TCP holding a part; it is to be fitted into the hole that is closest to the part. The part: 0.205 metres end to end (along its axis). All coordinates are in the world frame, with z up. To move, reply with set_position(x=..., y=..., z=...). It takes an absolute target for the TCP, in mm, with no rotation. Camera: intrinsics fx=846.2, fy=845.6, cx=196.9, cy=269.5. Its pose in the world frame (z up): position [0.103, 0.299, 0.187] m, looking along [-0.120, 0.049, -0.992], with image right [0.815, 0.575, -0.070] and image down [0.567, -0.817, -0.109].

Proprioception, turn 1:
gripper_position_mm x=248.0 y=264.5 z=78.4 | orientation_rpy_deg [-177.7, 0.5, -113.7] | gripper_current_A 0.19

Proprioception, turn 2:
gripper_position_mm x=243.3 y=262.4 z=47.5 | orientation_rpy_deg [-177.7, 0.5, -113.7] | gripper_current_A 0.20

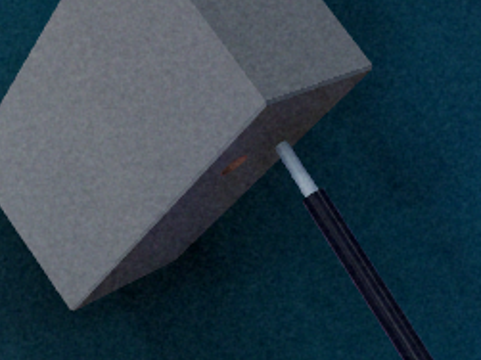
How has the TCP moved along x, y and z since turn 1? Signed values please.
x=-4.7 y=-2.1 z=-30.9
